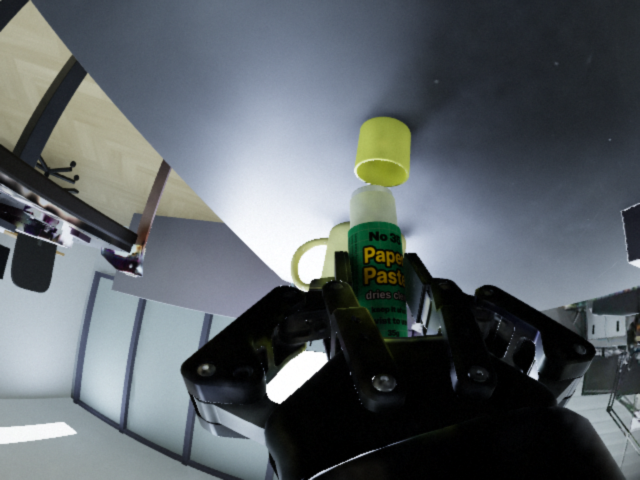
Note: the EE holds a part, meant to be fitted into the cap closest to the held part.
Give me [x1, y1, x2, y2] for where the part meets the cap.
[230, 100, 500, 370]
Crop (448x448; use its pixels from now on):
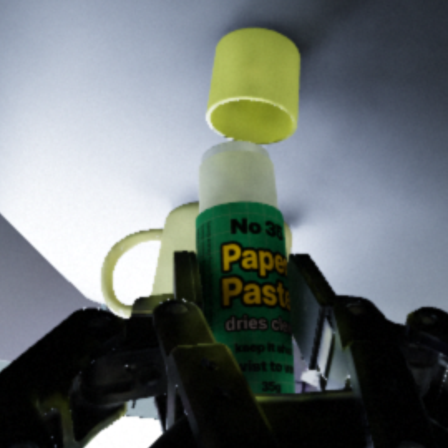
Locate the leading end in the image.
(235, 158)
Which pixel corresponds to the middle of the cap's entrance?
(251, 122)
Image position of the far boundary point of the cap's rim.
(249, 142)
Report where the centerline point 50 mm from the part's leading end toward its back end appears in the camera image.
(243, 293)
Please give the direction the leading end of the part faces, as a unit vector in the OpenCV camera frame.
[0.02, -0.92, 0.40]
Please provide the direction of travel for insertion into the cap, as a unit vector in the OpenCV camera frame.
[0.17, -0.94, 0.29]
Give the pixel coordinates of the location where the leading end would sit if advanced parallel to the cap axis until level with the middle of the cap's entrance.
(236, 147)
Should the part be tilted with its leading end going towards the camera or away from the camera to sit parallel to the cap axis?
Towards
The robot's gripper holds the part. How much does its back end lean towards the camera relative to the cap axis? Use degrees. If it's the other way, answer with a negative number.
5
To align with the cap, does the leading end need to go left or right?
Right
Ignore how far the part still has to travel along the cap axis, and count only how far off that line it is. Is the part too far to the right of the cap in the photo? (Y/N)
N
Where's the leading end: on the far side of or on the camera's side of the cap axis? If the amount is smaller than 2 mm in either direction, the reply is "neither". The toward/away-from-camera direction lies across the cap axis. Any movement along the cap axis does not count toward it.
Far side
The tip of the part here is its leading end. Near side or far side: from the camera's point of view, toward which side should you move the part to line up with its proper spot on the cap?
Near side
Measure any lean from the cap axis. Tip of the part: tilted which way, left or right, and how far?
9° to the left
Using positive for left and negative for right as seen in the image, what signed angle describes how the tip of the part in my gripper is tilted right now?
9°
